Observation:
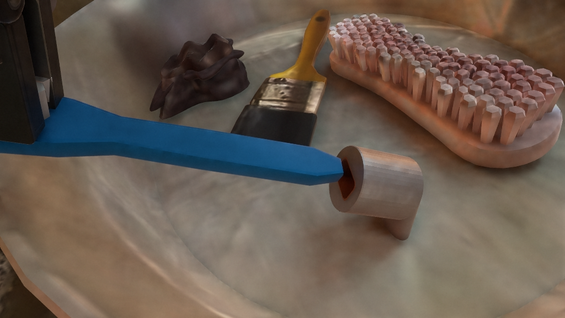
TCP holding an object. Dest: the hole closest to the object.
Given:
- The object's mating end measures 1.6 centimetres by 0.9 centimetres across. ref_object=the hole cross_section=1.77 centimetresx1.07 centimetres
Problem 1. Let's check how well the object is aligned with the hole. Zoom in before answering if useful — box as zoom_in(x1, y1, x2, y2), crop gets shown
zoom_in(220, 90, 400, 270)
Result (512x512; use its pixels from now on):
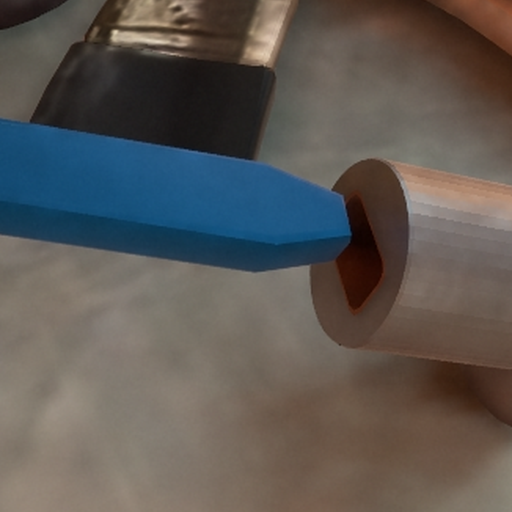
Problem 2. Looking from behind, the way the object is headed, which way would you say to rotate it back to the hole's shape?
Counterclockwise.
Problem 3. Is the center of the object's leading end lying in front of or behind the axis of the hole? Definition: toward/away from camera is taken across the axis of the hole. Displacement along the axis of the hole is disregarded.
in front
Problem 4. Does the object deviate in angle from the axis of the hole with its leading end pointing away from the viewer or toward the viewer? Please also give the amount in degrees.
1° toward
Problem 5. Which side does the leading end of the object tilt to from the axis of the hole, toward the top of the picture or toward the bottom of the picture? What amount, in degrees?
1° up
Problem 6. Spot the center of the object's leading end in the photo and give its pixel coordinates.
[337, 229]
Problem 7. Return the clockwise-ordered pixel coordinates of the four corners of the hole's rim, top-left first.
[357, 188], [386, 272], [352, 316], [327, 232]
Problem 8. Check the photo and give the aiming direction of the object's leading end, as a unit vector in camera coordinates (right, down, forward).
[0.94, 0.15, 0.30]
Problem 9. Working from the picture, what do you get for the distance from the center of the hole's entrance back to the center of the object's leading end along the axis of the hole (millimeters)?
4.6
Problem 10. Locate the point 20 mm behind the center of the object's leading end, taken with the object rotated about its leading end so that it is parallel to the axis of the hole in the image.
[218, 208]
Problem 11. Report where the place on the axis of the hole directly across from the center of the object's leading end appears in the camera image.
[329, 246]
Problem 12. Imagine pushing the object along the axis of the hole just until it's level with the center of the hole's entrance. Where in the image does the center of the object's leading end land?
[364, 234]
